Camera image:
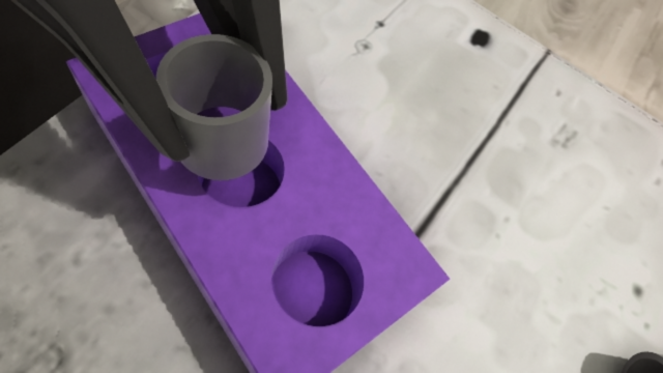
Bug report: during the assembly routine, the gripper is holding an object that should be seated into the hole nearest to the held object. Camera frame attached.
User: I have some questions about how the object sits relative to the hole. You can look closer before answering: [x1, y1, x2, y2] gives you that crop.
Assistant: [120, 70, 310, 260]
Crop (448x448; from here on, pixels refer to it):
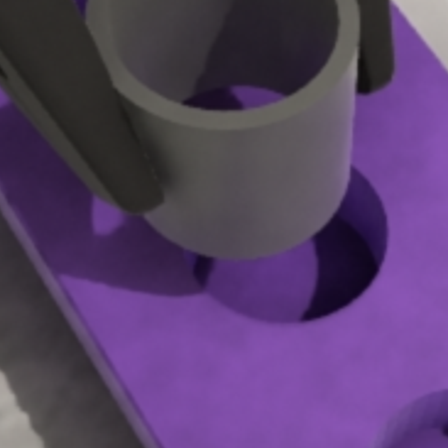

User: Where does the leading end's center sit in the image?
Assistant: [240, 162]

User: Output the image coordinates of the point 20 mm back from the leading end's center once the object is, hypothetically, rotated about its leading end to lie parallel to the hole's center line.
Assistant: [231, 45]

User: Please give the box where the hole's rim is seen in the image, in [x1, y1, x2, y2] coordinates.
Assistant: [181, 143, 387, 322]

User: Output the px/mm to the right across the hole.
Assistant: 8.7

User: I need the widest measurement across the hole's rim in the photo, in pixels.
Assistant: 206 px

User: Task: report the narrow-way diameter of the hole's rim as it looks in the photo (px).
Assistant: 178 px

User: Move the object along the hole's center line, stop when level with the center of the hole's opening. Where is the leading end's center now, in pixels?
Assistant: [245, 221]

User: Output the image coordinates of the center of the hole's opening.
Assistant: [286, 229]

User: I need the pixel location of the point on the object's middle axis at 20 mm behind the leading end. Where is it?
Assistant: [228, 45]

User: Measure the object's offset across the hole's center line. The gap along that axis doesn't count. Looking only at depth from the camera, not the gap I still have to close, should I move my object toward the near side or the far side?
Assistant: Toward the near side.

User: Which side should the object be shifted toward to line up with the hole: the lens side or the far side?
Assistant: the lens side

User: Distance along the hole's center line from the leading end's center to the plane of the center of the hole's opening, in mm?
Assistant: 13 mm

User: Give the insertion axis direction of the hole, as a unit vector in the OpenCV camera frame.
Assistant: [-0.17, 0.43, 0.89]

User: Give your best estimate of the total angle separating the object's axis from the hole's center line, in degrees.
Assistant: 1°
